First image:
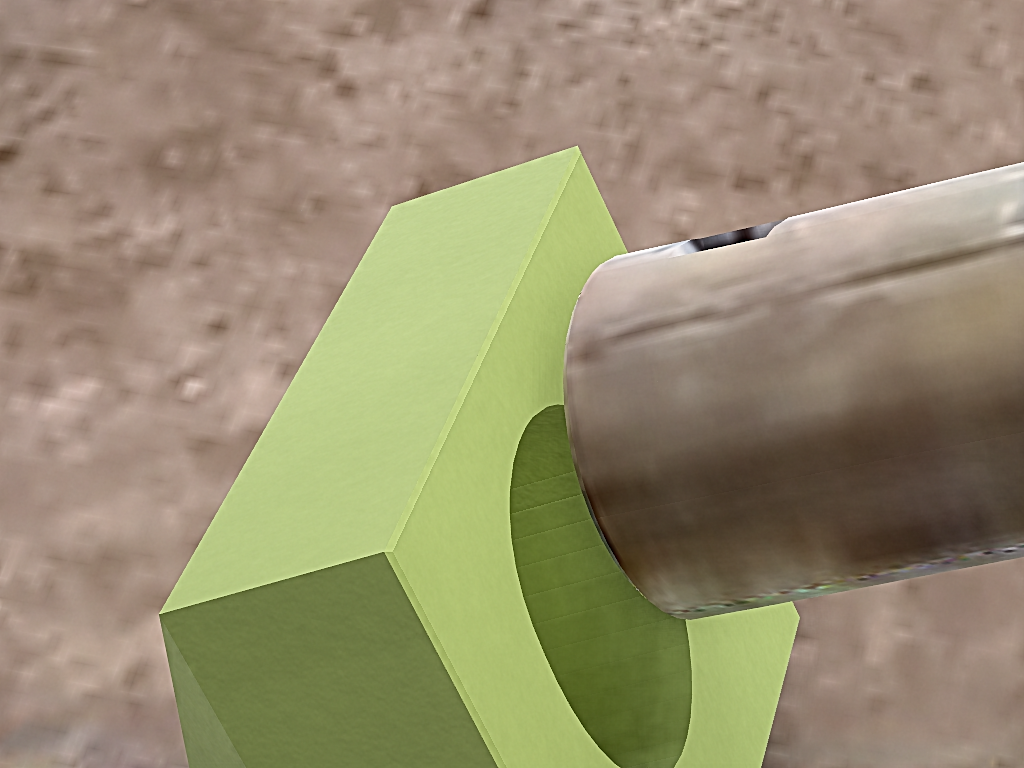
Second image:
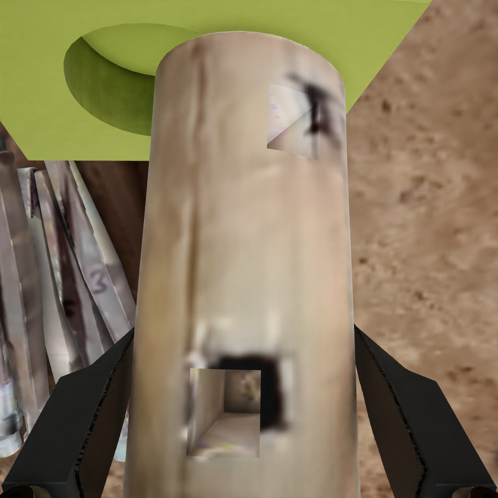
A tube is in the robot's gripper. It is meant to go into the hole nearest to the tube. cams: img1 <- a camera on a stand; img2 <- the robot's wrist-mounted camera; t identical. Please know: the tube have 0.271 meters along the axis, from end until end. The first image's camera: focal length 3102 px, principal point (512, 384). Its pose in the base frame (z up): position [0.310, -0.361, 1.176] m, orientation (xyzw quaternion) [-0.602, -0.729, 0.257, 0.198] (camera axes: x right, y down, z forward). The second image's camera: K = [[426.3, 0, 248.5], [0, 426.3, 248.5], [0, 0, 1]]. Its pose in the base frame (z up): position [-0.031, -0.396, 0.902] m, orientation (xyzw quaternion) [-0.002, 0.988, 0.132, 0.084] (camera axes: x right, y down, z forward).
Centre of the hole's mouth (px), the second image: (160, 91)

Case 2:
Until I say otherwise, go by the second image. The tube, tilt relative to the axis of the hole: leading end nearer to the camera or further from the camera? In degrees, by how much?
1.1 degrees nearer
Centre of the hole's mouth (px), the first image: (605, 593)
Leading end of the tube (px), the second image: (246, 94)
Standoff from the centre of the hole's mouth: 6.7 mm
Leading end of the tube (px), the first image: (648, 441)
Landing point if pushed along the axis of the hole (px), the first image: (613, 451)
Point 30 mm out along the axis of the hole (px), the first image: (771, 549)

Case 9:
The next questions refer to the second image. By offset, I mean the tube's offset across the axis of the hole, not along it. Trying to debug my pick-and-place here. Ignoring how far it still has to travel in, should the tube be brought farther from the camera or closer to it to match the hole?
Farther
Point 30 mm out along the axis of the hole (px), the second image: (163, 170)

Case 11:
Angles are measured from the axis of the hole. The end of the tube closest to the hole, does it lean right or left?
It leans right.

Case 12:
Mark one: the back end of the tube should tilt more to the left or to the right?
right
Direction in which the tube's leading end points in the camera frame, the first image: [-0.87, 0.19, 0.46]
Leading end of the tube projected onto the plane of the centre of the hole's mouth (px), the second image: (245, 76)
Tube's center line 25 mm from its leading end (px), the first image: (780, 415)
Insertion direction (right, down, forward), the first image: [-0.88, 0.26, 0.39]
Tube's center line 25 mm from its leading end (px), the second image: (245, 162)

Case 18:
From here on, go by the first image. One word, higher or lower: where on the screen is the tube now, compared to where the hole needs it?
higher

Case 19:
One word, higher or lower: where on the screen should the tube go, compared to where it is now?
lower
